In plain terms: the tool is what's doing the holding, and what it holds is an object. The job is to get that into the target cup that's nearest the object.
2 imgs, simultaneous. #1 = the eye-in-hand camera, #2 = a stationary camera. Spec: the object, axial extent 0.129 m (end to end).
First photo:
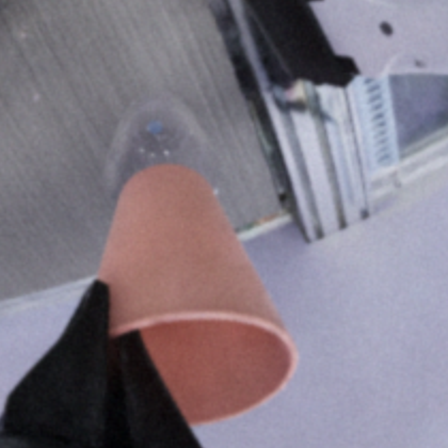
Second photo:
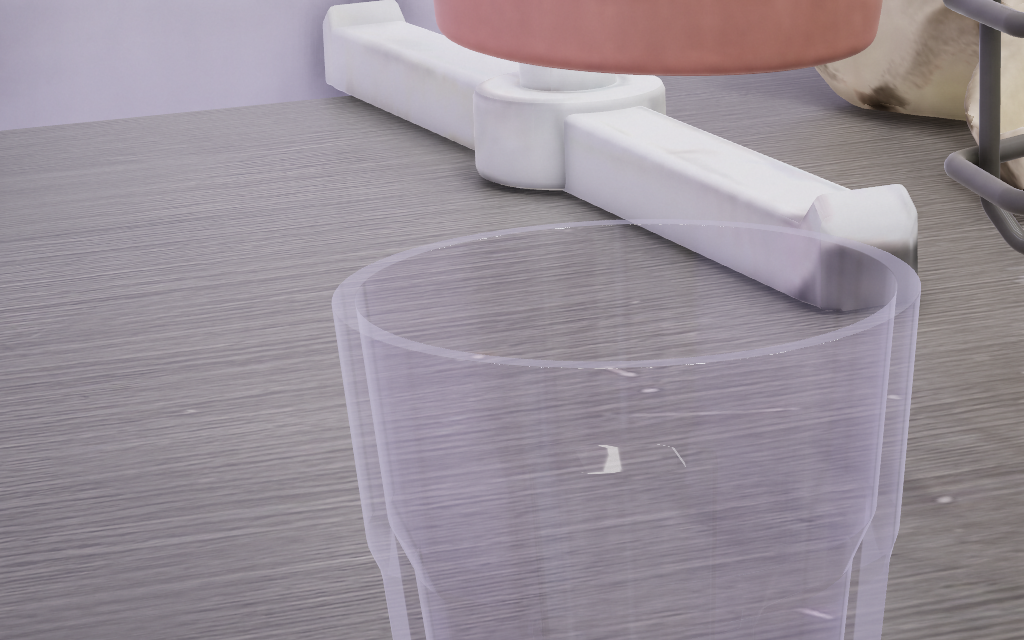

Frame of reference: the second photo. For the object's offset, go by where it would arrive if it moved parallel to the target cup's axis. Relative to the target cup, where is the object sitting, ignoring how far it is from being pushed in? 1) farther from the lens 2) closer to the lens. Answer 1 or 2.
2

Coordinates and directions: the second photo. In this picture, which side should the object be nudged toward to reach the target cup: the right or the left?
It should be nudged toward the left.

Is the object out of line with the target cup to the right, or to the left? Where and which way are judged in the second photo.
right

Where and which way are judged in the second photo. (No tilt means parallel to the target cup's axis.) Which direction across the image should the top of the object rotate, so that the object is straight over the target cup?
Left

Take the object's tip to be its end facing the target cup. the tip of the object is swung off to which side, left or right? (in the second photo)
left
